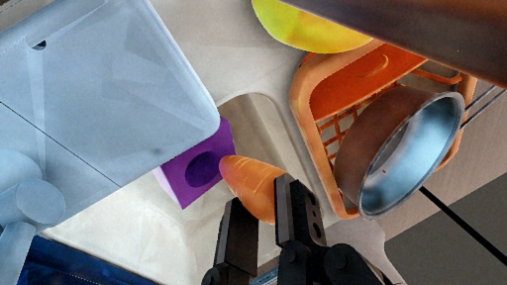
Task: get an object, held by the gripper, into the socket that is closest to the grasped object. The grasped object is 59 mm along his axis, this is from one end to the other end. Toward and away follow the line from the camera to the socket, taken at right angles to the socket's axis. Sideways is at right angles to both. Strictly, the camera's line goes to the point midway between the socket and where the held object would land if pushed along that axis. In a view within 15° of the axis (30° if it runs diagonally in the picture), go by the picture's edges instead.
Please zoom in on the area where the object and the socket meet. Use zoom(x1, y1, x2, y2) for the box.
zoom(150, 100, 300, 250)
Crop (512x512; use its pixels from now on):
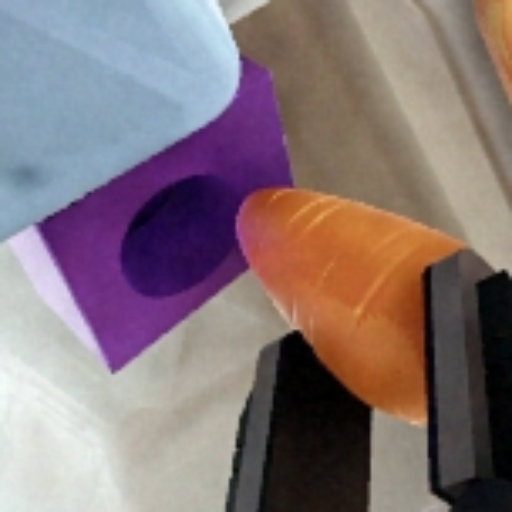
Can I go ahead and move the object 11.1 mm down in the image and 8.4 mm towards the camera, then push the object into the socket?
No. Tilt the object's tail end 2° down in the image and 3° towards the camera, pivoting on its leading end. Then make that move, and push it straight in.
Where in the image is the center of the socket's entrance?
(185, 235)
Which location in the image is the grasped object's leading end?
(246, 207)
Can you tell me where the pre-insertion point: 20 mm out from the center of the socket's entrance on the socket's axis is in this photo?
(254, 293)
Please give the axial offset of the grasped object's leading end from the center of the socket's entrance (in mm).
0.3
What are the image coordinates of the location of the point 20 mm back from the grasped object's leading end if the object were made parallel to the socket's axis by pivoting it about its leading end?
(315, 259)
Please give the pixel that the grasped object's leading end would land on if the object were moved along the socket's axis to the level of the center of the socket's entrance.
(245, 207)
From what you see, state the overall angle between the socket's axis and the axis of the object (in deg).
4
